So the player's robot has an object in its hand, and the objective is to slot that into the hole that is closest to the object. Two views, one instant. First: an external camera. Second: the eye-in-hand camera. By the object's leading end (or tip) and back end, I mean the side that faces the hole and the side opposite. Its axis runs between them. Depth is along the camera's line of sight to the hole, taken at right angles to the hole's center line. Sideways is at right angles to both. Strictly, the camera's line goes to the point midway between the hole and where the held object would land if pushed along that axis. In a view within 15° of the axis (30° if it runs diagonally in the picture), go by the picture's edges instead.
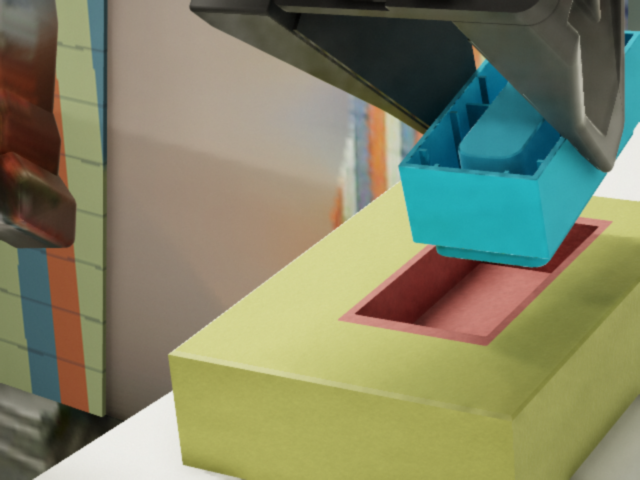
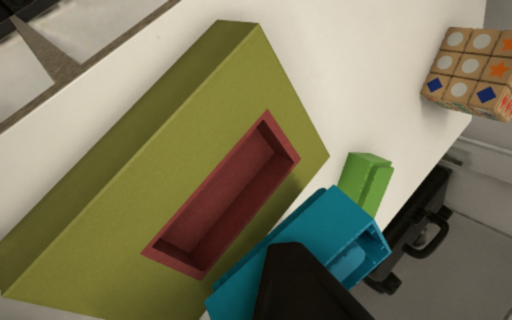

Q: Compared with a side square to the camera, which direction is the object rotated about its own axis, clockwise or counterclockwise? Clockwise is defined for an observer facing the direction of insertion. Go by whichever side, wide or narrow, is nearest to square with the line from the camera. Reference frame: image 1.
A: clockwise

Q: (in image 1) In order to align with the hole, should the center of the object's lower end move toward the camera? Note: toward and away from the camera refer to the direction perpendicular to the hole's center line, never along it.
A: no

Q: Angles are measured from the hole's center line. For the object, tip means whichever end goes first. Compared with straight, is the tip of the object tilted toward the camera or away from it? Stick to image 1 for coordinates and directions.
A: The tip is tilted 10° away from the camera.

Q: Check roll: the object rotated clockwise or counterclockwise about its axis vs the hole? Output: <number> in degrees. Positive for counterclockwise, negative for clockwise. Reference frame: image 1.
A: 1

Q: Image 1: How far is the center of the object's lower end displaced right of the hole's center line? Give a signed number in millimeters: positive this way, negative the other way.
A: 13.8

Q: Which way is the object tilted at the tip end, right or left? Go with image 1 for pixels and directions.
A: Right

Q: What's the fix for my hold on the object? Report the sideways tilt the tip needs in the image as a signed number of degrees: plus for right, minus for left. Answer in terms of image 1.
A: -6°
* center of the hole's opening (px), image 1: (481, 268)
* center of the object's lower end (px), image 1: (538, 190)
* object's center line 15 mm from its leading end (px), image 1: (529, 132)
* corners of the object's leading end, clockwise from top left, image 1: (532, 120), (637, 128), (544, 270), (431, 256)
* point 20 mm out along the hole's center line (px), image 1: (477, 189)
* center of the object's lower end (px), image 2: (280, 247)
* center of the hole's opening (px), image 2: (232, 199)
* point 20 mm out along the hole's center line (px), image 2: (261, 224)
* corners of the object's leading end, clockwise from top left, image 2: (208, 287), (322, 184), (342, 213), (244, 302)
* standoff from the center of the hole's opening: 22.6 mm
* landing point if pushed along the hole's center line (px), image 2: (247, 219)
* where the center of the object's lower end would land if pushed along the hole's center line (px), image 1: (542, 281)

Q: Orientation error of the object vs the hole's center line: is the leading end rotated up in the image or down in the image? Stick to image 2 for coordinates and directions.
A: up

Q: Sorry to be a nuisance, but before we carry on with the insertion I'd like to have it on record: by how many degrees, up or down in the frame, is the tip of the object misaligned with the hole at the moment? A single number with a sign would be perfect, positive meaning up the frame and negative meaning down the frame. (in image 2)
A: +12°

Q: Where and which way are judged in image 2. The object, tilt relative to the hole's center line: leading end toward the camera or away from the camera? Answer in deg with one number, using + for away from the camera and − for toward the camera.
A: 1
